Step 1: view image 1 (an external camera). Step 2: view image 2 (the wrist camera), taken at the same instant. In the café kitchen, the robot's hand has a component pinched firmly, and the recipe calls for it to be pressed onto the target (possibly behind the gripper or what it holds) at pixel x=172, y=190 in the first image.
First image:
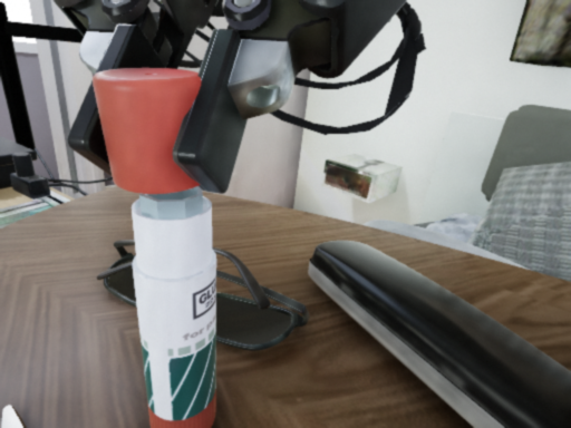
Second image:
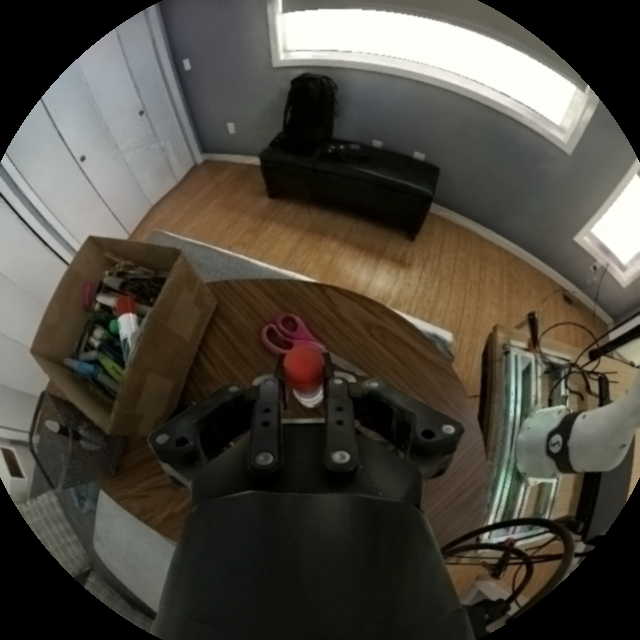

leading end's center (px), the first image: (164, 174)
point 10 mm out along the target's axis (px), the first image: (170, 158)
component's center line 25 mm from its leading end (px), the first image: (151, 79)
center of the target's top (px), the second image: (307, 382)
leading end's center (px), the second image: (305, 375)
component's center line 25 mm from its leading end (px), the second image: (303, 363)
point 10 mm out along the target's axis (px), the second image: (306, 380)
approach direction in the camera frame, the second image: [-0.01, 0.40, 0.92]
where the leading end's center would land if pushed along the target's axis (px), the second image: (305, 377)
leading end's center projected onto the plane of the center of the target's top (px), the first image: (166, 195)
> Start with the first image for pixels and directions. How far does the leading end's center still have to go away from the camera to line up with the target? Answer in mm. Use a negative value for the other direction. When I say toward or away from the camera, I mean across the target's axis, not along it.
+4
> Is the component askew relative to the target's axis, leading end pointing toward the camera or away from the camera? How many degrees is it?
away, 4.3°
